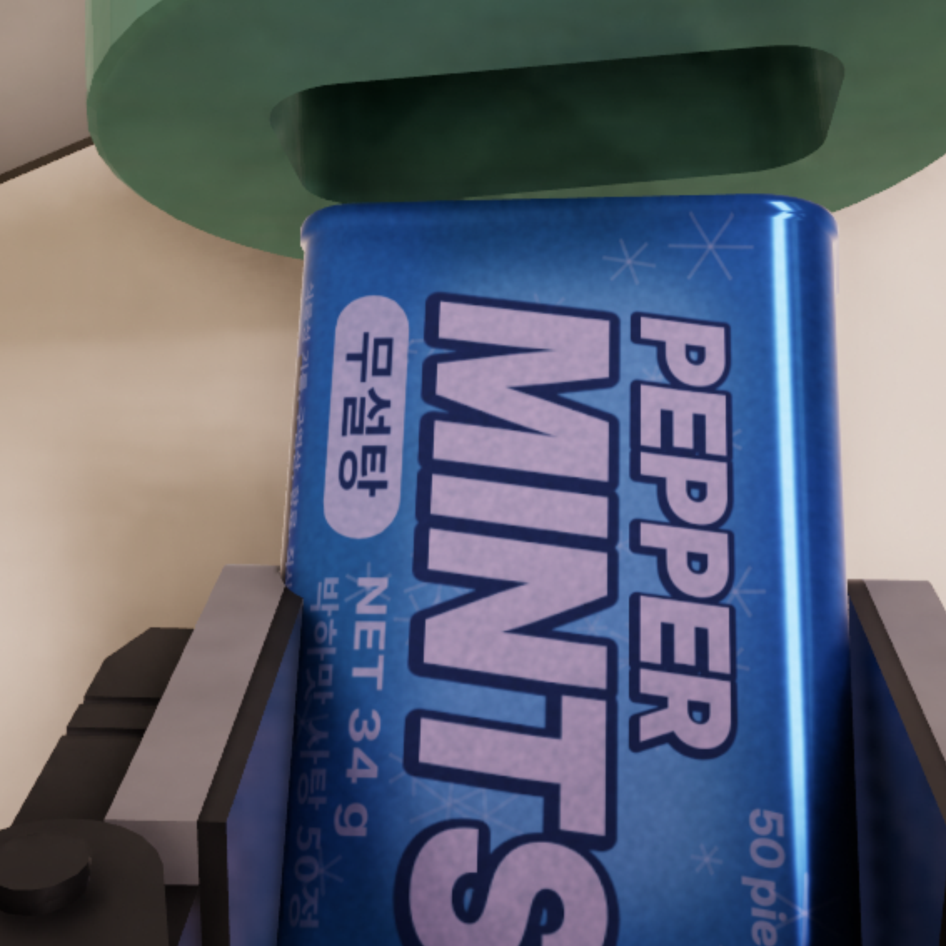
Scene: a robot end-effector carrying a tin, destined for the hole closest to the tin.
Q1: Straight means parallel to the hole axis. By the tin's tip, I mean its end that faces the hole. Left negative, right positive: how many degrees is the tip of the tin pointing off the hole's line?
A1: 6.9°
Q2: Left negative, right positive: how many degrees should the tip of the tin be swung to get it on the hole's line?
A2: -6.9°
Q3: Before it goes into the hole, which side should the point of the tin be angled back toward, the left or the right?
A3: It should be angled back toward the left.
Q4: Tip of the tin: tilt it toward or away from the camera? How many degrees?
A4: Toward, 4.1°
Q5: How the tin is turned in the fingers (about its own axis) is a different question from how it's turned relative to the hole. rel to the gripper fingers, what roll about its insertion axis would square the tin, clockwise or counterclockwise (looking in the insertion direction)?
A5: clockwise
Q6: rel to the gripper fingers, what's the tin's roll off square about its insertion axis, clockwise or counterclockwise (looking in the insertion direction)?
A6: counterclockwise
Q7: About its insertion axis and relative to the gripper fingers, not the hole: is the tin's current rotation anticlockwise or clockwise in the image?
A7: anticlockwise
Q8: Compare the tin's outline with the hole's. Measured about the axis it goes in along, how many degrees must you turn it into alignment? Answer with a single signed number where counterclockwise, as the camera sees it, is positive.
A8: -6.4 degrees
